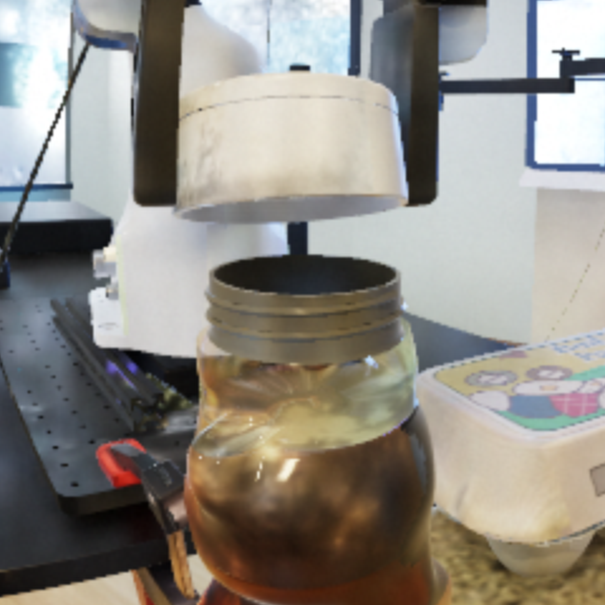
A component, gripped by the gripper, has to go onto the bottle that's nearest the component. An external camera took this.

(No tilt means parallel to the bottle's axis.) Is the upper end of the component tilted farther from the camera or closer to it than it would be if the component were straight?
farther
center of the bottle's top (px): (304, 272)
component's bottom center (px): (290, 212)
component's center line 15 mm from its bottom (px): (286, 127)
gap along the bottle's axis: 10.1 mm
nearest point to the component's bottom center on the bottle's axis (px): (304, 214)
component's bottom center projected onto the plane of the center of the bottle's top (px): (291, 269)
